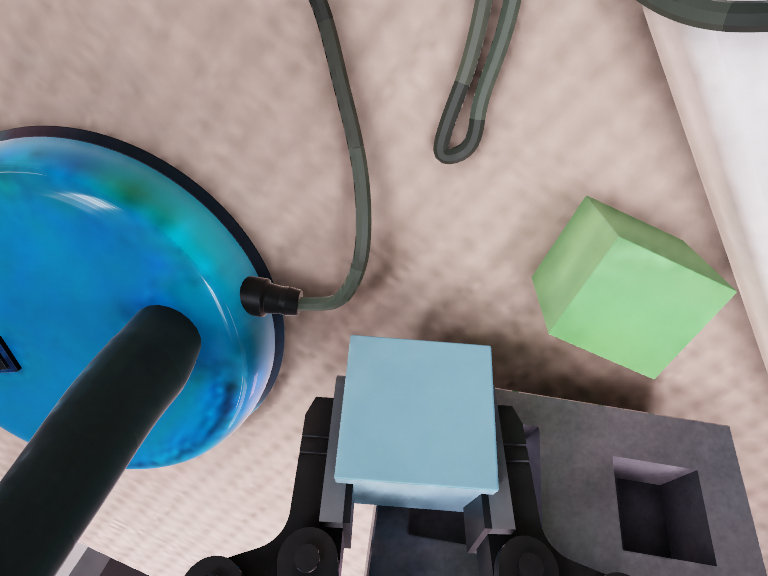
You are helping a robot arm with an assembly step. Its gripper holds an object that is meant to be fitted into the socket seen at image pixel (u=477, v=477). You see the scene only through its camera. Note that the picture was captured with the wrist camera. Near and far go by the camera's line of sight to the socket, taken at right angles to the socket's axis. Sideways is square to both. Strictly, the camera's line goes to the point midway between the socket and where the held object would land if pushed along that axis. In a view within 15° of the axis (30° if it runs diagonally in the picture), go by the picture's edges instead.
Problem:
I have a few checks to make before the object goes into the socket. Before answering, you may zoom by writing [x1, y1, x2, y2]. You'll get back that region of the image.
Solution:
[120, 126, 570, 576]
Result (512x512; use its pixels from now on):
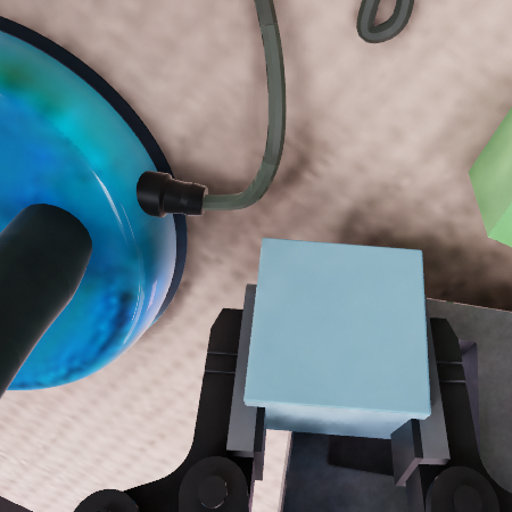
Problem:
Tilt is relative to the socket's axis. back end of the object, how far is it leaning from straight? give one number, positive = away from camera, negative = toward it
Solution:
-3°
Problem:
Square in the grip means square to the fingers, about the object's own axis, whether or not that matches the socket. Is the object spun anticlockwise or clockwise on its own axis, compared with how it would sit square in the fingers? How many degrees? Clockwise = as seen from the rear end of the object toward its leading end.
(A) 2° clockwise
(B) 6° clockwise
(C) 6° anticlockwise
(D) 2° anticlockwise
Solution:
A
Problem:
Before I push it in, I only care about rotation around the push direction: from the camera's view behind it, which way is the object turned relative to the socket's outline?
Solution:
Counterclockwise
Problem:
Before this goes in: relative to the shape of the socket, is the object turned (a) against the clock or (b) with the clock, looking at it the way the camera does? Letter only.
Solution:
a
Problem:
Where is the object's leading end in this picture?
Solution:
[327, 362]
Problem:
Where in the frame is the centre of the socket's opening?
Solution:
[406, 399]
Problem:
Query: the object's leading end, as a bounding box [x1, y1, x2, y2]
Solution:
[251, 293, 396, 439]
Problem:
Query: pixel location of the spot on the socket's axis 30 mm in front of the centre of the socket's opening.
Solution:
[437, 367]
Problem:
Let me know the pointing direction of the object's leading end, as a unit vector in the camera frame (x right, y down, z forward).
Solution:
[-0.05, 0.51, 0.86]
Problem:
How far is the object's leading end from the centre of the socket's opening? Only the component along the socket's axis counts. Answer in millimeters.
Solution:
3.6 mm
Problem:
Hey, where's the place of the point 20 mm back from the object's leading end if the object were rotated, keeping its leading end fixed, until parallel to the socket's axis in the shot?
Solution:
[335, 337]
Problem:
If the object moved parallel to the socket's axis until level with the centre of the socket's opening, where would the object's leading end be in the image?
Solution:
[325, 366]
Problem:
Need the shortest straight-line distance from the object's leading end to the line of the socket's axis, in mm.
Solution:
22.2
